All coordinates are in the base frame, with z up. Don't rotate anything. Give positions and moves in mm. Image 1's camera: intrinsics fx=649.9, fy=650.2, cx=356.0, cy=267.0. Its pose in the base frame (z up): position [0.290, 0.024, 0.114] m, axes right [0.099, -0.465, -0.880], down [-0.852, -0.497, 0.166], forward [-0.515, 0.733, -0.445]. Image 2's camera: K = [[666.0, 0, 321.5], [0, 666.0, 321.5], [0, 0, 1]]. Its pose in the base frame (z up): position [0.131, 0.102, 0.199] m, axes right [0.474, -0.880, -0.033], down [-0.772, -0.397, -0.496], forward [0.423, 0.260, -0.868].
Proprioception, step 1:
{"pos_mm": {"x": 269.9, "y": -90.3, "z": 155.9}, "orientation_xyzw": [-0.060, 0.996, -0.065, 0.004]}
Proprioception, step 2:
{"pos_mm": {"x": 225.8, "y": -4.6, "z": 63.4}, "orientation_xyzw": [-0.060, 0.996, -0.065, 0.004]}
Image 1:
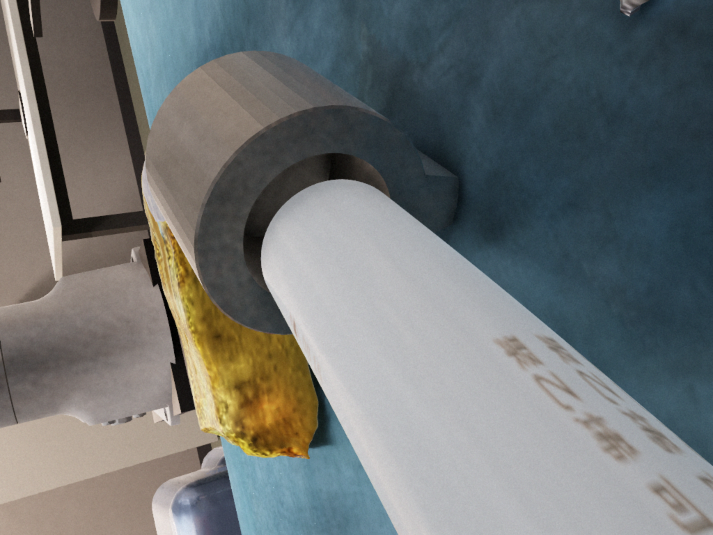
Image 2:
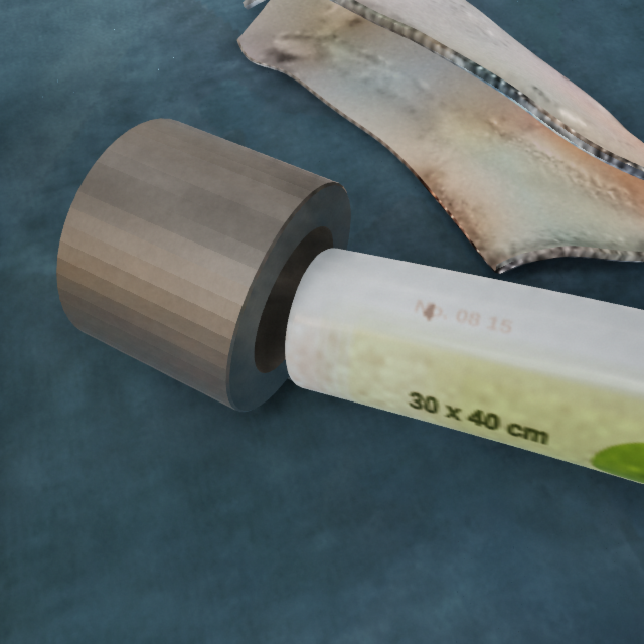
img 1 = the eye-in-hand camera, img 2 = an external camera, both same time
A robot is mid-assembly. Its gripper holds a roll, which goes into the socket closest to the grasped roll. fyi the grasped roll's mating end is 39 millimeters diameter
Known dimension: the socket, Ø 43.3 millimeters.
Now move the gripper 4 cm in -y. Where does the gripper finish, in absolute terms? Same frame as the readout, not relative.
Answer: {"x": 225.8, "y": -44.6, "z": 63.4}
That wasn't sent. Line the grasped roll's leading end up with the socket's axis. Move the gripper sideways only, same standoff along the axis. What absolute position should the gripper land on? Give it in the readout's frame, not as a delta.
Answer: {"x": 227.8, "y": -4.6, "z": 63.9}
